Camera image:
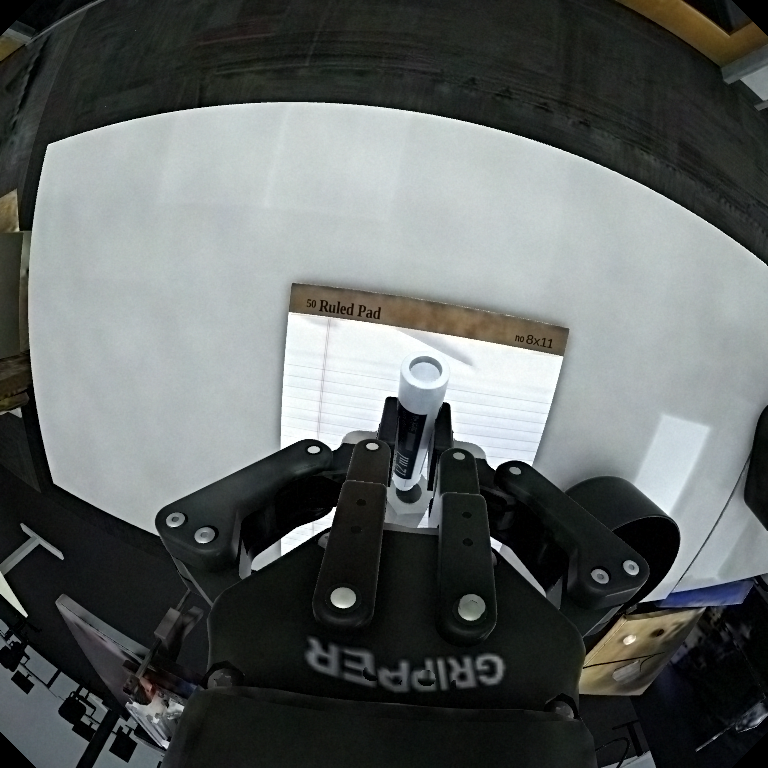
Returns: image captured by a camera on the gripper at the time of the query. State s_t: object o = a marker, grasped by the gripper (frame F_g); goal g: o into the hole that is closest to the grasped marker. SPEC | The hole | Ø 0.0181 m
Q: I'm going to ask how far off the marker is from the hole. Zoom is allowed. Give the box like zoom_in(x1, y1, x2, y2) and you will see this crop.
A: zoom_in(320, 410, 460, 550)
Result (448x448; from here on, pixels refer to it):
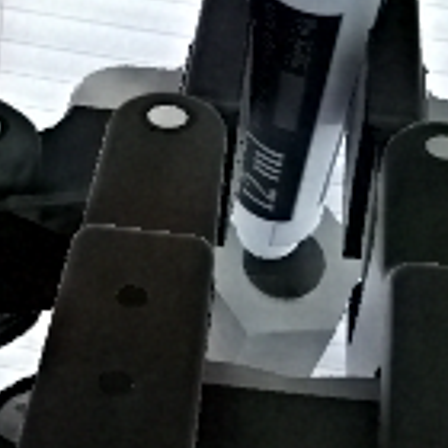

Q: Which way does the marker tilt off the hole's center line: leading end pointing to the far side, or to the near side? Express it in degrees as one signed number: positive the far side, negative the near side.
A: 6

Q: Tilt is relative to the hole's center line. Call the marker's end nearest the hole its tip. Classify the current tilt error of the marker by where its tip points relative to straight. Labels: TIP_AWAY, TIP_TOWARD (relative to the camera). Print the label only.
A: TIP_AWAY

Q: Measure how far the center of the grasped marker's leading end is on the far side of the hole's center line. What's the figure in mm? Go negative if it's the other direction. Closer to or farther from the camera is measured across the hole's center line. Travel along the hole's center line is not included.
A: -11.9
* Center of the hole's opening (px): [284, 261]
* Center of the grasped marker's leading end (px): [269, 228]
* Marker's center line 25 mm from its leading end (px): [281, 173]
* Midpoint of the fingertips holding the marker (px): [305, 29]
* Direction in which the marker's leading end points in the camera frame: [-0.02, 0.61, 0.80]
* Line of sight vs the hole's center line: 27°
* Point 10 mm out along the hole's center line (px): [291, 240]
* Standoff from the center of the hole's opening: 34.0 mm
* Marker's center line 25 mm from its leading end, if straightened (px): [292, 161]
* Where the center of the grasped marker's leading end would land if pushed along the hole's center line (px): [244, 300]
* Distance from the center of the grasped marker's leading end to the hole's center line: 12.9 mm
